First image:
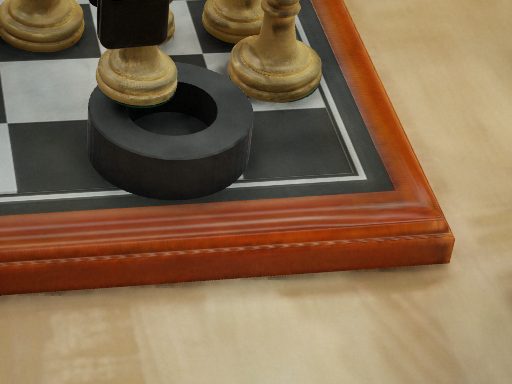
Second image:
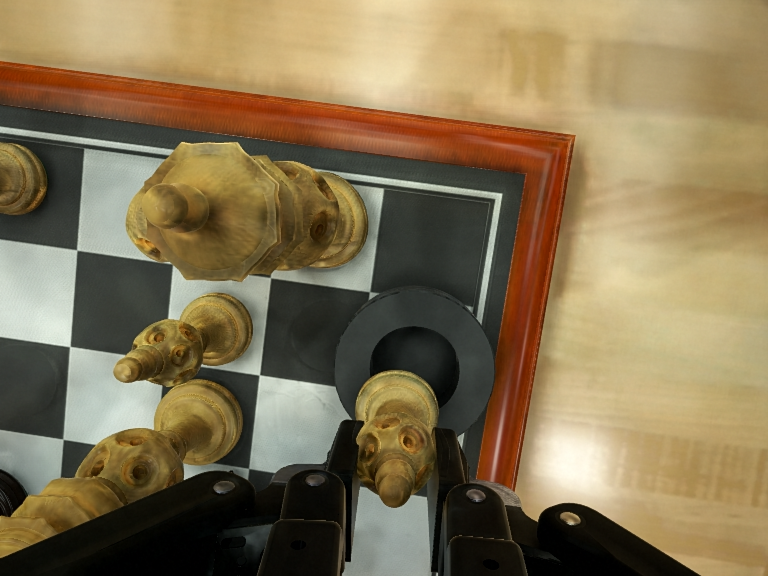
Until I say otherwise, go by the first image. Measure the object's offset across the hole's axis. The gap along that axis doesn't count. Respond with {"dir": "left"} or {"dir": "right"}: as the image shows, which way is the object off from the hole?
{"dir": "left"}
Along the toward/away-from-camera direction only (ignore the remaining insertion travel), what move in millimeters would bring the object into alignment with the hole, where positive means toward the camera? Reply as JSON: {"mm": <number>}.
{"mm": 1.9}
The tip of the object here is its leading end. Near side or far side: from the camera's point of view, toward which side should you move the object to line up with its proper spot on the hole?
Near side
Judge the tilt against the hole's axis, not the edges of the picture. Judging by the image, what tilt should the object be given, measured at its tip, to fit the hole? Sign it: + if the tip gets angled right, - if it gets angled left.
2.9°
